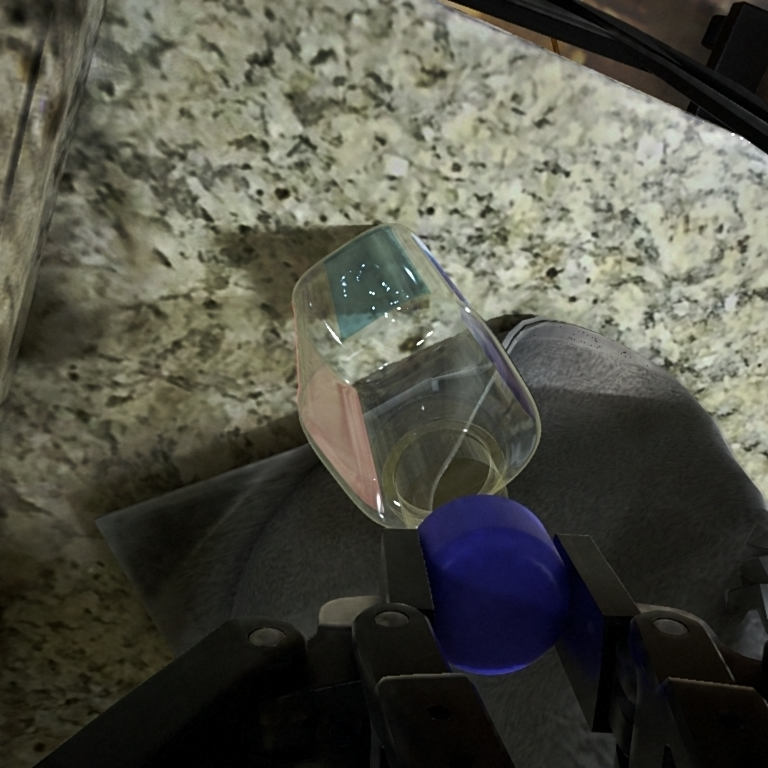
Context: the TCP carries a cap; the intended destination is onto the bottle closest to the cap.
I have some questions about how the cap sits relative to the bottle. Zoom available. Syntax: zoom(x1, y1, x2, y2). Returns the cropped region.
zoom(330, 380, 600, 650)
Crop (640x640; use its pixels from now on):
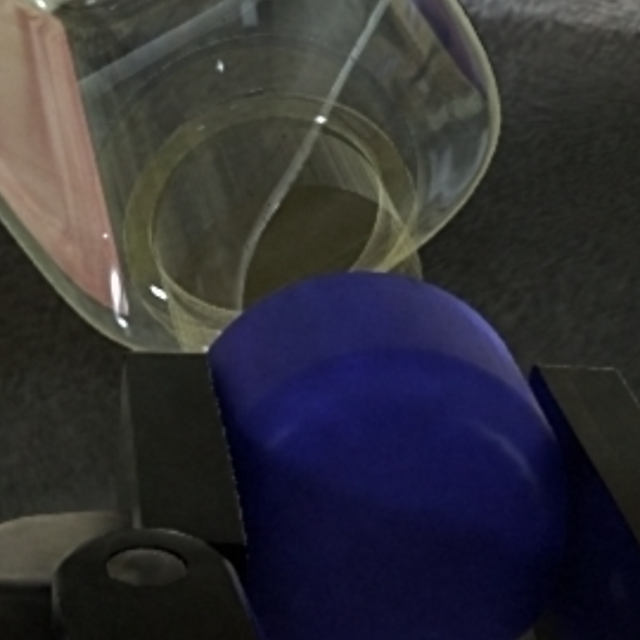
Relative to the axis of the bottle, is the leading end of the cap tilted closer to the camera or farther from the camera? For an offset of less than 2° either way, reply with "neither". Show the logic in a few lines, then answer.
Leading end at (352,434)
20 mm back along its center line: (395,549)
If it were straight, that would be at (408,580)
The difference has a component of 31.5 px closer to the camera
At about 10.07 px/mm, that's 31.5 / 10.07 = 3.1 mm
Its tail end leans asin(3.1 / 20) = 9° that way, so its leading end points farther from the camera
Answer: Farther
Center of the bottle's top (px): (298,299)
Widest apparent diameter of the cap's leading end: 351 px
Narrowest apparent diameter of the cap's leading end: 318 px
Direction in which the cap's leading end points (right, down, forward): [-0.05, -0.24, 0.97]
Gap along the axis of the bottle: 22.9 mm
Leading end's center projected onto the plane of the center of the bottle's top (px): (302,302)
